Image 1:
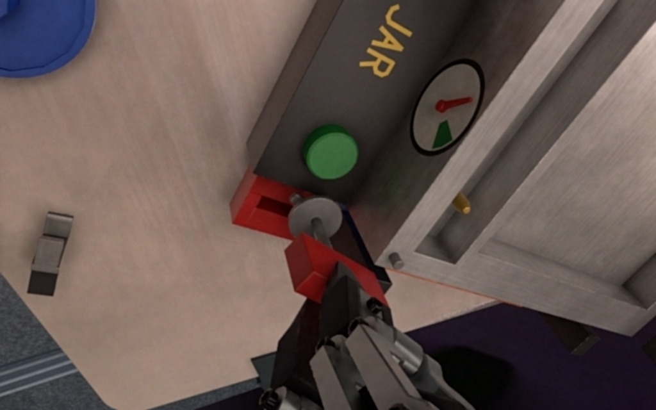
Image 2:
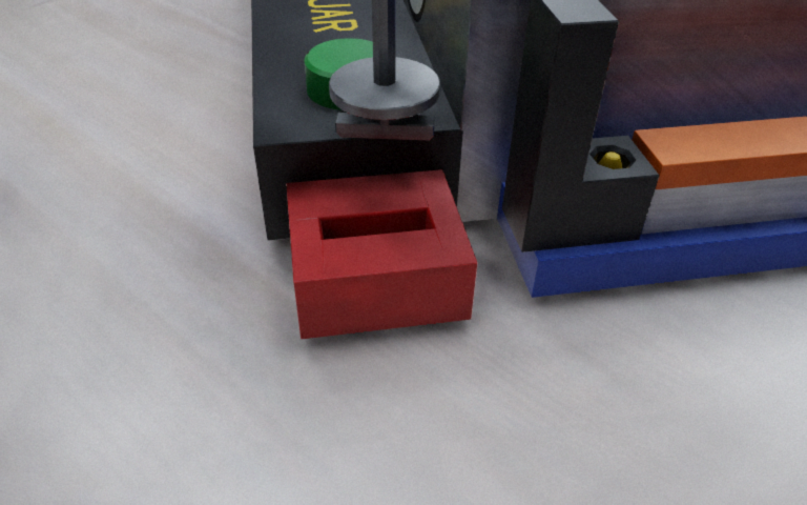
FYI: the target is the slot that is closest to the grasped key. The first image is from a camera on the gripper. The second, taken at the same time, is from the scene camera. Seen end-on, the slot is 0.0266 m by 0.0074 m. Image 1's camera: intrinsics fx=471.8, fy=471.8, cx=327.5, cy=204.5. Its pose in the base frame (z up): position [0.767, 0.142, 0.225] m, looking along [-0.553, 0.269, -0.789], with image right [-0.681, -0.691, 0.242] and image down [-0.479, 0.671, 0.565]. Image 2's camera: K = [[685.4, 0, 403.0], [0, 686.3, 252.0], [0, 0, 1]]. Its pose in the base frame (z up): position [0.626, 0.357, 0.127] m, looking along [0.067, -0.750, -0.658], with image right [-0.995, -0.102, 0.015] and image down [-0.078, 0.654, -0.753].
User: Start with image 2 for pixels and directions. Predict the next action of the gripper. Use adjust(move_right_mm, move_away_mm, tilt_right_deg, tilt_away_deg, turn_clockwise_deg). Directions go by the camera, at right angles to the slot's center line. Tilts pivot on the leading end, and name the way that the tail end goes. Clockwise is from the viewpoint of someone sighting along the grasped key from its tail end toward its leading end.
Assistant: adjust(-2.4, -16.2, 1, 0, -13)
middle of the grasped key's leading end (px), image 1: (309, 203)
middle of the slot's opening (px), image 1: (282, 208)
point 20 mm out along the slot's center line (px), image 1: (288, 231)
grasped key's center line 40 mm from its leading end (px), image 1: (328, 255)
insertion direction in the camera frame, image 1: [-0.24, -0.57, 0.79]
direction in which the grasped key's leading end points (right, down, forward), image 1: [-0.24, -0.56, 0.79]
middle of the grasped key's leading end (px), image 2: (385, 136)
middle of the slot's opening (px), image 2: (376, 222)
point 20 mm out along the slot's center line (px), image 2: (375, 153)
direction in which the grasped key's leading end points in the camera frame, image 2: [-0.01, 0.75, 0.66]
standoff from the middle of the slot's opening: 0.0145 m
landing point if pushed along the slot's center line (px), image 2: (385, 184)
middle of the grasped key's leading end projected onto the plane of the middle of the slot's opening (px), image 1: (303, 188)
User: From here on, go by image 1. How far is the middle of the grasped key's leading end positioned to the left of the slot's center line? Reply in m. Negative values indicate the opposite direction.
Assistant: -0.0140
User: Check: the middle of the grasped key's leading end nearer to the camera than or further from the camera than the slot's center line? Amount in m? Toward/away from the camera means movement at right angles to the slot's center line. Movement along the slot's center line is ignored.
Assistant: nearer, 0.0085 m
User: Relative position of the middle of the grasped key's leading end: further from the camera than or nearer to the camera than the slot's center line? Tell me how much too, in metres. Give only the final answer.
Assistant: nearer, 0.0085 m
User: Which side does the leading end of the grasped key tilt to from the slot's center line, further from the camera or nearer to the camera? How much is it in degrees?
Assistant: 0°
